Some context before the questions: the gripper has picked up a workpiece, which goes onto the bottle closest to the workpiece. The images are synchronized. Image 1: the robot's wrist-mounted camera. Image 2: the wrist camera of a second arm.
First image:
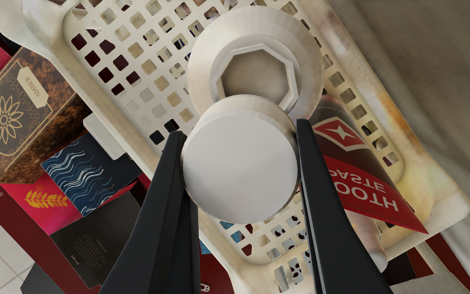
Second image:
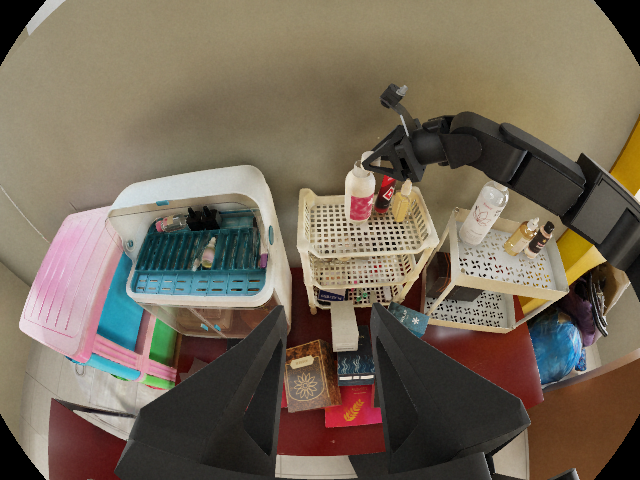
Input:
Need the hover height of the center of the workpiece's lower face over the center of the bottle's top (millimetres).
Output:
4.9 mm

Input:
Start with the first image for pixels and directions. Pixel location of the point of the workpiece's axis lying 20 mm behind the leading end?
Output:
(240, 168)

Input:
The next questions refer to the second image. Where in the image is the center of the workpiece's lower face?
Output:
(370, 166)

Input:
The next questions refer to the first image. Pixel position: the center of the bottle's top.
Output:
(254, 89)

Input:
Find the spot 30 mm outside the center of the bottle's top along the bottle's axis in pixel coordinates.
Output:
(254, 104)

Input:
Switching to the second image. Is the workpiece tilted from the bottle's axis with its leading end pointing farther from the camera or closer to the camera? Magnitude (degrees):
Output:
Farther, 3°

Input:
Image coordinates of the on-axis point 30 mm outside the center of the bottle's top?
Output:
(363, 150)

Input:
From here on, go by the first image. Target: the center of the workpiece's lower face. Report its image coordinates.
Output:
(245, 147)

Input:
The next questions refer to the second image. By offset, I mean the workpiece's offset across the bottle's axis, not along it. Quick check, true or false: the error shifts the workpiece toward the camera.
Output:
True

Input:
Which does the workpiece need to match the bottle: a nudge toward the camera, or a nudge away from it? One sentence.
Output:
It needs a nudge away from the camera.

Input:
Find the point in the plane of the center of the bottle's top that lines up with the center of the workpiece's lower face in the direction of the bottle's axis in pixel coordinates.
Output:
(370, 168)

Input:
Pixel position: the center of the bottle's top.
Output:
(362, 164)

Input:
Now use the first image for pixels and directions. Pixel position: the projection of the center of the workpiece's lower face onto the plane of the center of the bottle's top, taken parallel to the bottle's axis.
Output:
(245, 143)

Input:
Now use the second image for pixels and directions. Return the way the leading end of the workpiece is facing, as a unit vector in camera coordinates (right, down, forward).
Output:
[0.04, 0.57, 0.82]
